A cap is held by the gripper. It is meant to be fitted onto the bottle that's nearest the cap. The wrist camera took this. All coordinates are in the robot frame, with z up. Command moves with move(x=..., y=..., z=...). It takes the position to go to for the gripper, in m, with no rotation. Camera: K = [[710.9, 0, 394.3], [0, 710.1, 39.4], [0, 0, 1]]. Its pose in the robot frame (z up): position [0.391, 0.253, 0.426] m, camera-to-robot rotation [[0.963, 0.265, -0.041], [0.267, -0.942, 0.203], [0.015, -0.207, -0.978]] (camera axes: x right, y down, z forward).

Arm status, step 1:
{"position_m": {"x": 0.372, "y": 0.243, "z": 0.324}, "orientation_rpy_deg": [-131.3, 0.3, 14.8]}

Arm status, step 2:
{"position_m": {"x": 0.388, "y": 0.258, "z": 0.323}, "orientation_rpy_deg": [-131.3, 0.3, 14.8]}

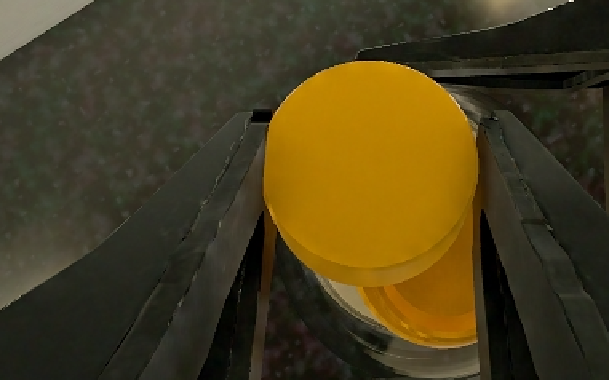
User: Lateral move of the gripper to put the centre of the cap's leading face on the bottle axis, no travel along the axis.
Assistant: move(x=0.402, y=0.251, z=0.323)
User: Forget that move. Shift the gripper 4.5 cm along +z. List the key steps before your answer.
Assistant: Now at {"x": 0.388, "y": 0.258, "z": 0.323}
Move by {"x": 0.000, "y": 0.000, "z": 0.045}
x: 0.388 + 0.000 = 0.388
y: 0.258 + 0.000 = 0.258
z: 0.323 + 0.045 = 0.368
=> move(x=0.388, y=0.258, z=0.368)
